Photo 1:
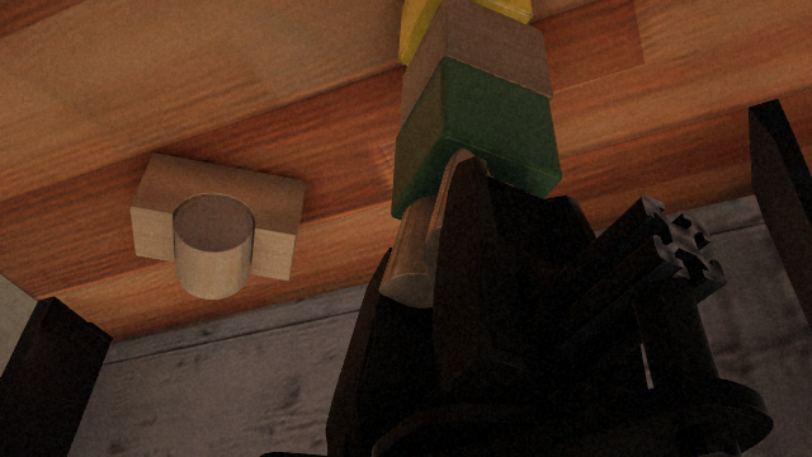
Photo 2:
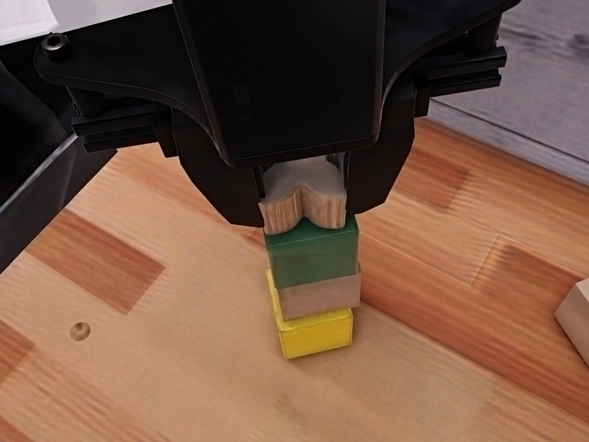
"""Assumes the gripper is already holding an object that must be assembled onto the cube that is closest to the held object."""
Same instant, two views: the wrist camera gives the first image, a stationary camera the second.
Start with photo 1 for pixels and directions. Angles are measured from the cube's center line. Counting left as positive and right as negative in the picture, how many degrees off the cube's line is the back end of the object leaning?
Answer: 9°

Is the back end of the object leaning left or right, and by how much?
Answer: Left, 9°

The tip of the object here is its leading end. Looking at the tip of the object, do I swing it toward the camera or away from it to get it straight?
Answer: Toward

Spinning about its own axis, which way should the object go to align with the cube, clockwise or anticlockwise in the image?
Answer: It should go anticlockwise.

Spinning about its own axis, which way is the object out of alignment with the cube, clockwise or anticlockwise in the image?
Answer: It's out clockwise.
